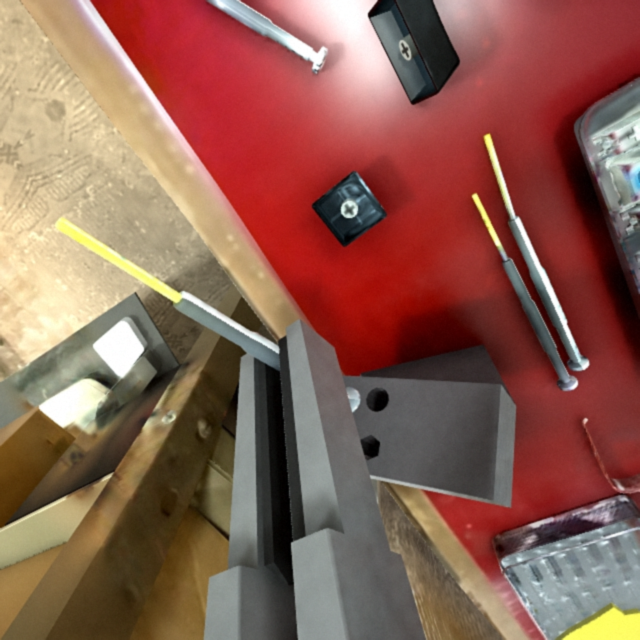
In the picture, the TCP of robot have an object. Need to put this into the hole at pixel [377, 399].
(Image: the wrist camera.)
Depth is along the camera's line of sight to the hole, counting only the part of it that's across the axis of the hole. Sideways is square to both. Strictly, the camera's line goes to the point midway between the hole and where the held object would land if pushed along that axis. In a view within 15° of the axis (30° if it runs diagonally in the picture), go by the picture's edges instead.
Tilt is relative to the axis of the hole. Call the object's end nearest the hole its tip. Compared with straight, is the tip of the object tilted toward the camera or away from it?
The tip is tilted 6° toward the camera.

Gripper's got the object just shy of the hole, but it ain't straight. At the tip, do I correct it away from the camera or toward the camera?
Away

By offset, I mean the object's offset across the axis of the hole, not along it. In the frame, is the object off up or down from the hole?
down

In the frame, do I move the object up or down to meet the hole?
up

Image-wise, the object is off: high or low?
Low

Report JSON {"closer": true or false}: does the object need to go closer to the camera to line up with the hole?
{"closer": false}

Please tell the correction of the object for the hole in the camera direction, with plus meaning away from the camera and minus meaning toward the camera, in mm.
+4.0 mm

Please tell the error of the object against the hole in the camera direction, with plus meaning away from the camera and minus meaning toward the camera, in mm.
-4.0 mm
